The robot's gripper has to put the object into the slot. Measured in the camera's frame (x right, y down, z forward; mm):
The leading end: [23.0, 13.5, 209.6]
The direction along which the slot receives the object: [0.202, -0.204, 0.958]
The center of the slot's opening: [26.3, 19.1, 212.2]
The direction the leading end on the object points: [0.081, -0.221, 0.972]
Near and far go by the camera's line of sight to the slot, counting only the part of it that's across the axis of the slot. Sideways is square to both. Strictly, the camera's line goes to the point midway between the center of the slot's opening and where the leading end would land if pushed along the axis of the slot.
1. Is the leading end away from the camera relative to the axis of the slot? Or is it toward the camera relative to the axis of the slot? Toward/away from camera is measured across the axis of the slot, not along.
toward
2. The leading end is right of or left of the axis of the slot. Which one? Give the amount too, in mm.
left, 4.5 mm
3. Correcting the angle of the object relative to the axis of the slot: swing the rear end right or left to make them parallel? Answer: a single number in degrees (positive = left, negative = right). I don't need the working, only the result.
7.0
